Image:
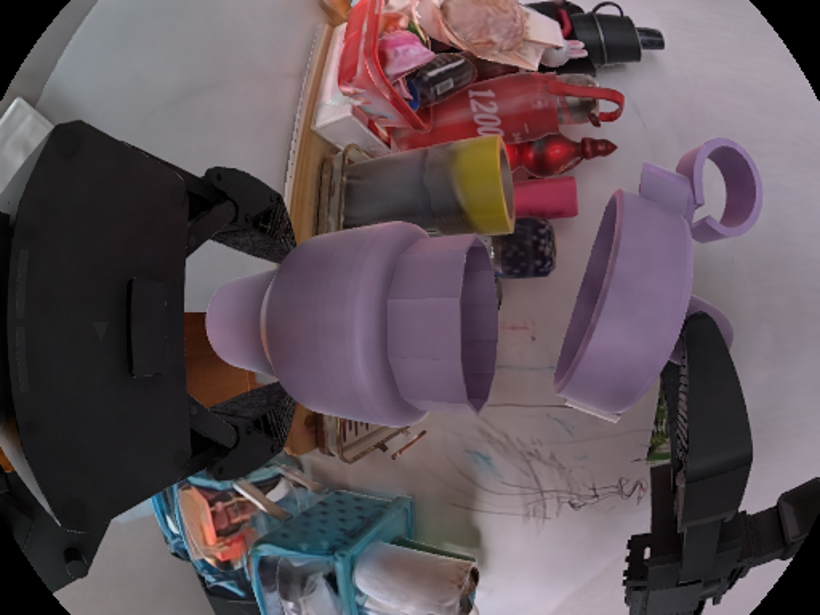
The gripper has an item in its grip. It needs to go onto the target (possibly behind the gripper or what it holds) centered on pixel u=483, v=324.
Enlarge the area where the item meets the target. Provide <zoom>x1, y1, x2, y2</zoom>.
<zoom>370, 20, 810, 460</zoom>
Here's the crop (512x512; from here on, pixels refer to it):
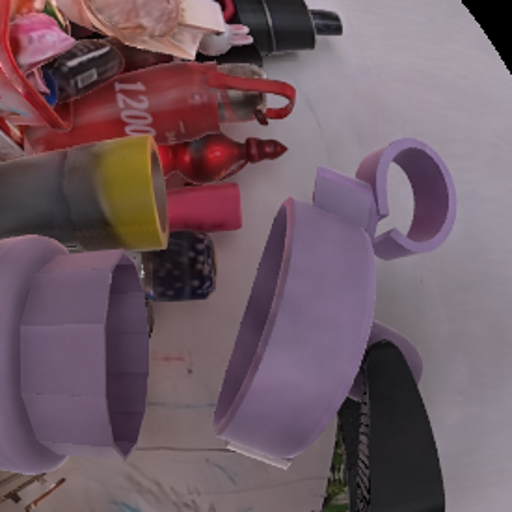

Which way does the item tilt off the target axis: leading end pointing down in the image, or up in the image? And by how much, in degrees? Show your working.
Leading end at [252, 315]
30 mm back along its center line: [331, 345]
If it were straight, that would be at [335, 314]
The difference has a component of 31.5 px down in the image
At about 3.09 px/mm, that's 31.5 / 3.09 = 10.2 mm
Its back end leans asin(10.2 / 30) = 20° that way, so its leading end points up in the image
Answer: up, 20 degrees

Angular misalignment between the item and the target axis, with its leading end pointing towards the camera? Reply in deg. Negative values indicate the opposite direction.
0

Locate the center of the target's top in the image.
[132, 355]

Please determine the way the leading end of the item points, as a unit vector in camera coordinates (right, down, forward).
[-0.86, -0.32, 0.40]

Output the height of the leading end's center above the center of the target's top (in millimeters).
41.8 mm

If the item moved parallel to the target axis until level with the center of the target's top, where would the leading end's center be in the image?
[130, 319]
